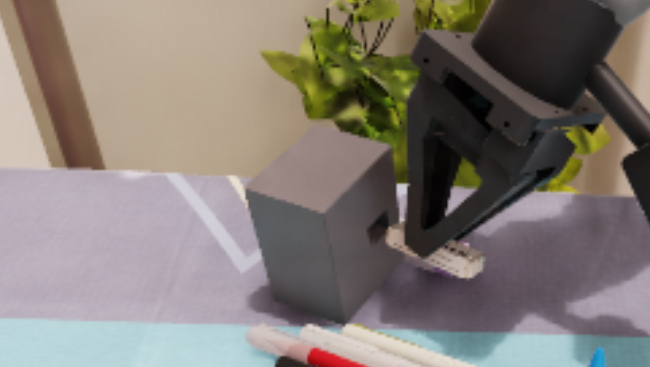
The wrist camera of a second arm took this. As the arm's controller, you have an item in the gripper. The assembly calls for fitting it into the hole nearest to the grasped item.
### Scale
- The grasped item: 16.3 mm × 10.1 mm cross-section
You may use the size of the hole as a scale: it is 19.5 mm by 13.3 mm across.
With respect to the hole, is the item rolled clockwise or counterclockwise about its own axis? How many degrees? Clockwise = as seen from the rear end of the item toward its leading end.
Unclear from this view: probably between 53° clockwise and 12° clockwise. A closer look or another angle would help.

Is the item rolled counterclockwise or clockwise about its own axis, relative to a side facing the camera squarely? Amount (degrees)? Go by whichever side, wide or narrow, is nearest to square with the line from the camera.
Unclear from this view: probably between 1° counterclockwise and 42° counterclockwise. I'd look again from closer, or from another side.

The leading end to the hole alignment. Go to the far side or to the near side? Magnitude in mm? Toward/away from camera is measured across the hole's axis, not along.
Can't tell exactly from this view: somewhere between 3.0 mm to the near side and 10.0 mm to the far side. I'd look again from closer, or from another side.

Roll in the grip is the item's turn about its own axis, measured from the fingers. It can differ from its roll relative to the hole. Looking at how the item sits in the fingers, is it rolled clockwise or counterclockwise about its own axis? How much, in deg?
Hard to tell from this view: somewhere between 18° clockwise and 23° counterclockwise. A closer look or another angle would help.

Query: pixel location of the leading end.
[394, 231]

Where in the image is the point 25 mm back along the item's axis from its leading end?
[434, 248]

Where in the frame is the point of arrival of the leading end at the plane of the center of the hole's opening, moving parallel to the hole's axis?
[378, 226]
